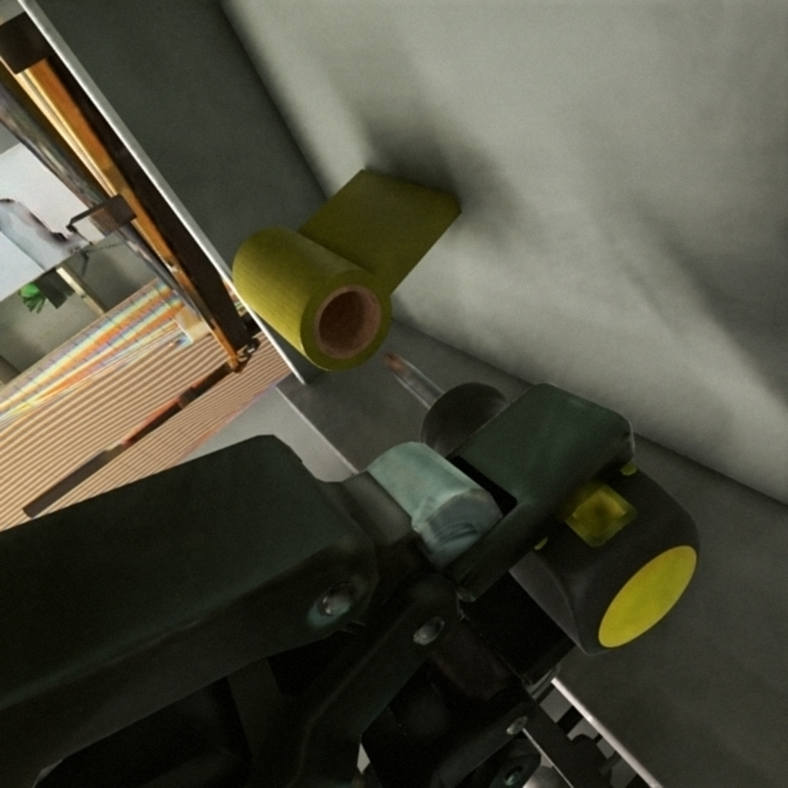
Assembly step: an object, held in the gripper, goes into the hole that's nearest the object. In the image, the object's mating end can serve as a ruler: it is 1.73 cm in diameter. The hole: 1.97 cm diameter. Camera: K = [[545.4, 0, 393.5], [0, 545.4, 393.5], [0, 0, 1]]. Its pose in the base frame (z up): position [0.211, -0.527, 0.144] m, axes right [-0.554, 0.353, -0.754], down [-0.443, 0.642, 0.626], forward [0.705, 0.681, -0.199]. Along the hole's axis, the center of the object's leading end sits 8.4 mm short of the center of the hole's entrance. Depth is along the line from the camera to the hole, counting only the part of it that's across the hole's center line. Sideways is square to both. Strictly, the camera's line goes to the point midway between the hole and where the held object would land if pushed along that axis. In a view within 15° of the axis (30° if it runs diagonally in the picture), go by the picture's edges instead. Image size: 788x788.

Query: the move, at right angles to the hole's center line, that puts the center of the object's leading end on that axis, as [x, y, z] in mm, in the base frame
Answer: [0.0, -11.3, 2.9]

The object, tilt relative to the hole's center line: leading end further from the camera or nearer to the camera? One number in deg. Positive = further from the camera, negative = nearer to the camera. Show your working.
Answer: If it were straight, the object would be seen about 42° from end-on
It's seen about 37° from end-on
Its rear end leans 42 - 37 = 5° nearer to the camera, so its leading end points further from the camera
Answer: 5

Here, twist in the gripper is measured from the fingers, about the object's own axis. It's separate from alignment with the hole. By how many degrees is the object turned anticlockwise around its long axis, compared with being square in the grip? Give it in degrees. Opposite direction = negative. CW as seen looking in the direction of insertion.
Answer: 10

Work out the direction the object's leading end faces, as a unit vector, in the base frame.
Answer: [0.99, 0.06, -0.10]

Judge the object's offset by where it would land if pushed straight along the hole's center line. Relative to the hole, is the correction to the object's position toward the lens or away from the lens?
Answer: Toward the lens

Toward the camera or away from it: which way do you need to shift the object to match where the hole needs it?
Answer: Toward

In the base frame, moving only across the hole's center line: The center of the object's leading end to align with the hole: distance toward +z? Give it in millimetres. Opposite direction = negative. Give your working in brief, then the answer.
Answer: Move toward the bottom of the picture ≈ -1.2 mm, along [0.00, 0.35, 0.94]
Move further from the camera ≈ -11.6 mm, along [0.00, 0.94, -0.35]
z: -1.2 × 0.94 + -11.6 × -0.35 = 2.9 mm
Answer: 2.9

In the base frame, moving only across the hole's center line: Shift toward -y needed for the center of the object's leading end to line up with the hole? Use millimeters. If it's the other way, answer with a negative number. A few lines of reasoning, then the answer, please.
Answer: Move toward the bottom of the picture ≈ -1.2 mm, along [0.00, 0.35, 0.94]
Move further from the camera ≈ -11.6 mm, along [0.00, 0.94, -0.35]
y: -1.2 × 0.35 + -11.6 × 0.94 = -11.3 mm
Answer: 11.3

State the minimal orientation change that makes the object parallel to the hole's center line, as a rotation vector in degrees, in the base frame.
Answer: [0, -6, -3]

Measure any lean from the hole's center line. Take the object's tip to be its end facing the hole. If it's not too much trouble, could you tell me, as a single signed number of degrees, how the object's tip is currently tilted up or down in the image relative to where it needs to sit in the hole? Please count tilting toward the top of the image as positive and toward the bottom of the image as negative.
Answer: +4°

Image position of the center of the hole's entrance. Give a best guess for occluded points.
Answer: [348, 323]

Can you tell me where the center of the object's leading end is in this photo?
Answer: [384, 354]

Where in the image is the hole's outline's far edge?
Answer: [369, 337]

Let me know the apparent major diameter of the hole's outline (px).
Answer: 66

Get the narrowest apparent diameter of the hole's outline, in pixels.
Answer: 52

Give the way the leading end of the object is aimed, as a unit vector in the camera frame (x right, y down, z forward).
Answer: [-0.45, -0.46, 0.76]

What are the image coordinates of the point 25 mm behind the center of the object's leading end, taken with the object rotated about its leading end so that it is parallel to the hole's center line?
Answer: [434, 390]

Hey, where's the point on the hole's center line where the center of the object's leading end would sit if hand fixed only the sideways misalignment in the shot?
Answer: [362, 333]

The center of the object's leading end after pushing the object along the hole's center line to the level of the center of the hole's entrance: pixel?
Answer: [370, 343]
